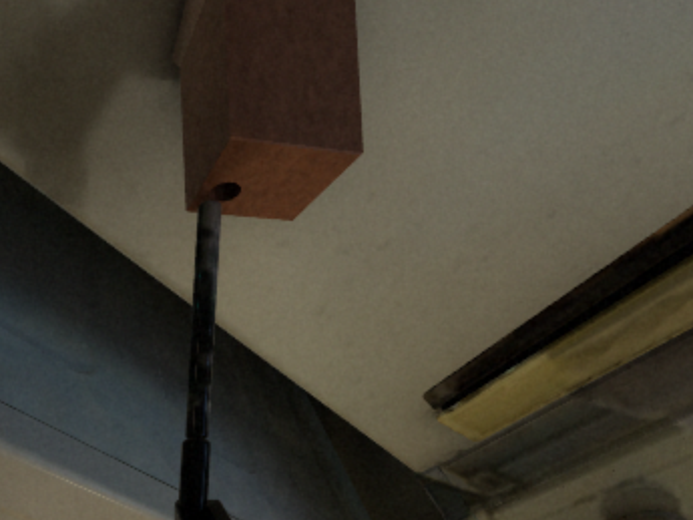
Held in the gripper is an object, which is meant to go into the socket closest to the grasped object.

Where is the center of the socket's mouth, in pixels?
[225, 192]
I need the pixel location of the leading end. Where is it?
[210, 204]
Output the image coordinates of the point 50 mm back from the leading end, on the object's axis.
[202, 346]
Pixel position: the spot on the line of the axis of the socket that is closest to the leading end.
[225, 202]
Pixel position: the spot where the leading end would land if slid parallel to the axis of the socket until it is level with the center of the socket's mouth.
[209, 194]
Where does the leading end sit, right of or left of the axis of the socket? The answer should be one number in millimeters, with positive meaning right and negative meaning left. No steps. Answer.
-5
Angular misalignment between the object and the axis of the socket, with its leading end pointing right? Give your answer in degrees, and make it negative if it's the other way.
6
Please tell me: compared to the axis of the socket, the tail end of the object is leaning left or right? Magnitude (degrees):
Left, 6°
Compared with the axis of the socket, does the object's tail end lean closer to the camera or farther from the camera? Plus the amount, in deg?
Farther, 3°
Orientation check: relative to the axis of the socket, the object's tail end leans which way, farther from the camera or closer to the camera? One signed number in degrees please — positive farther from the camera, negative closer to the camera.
3
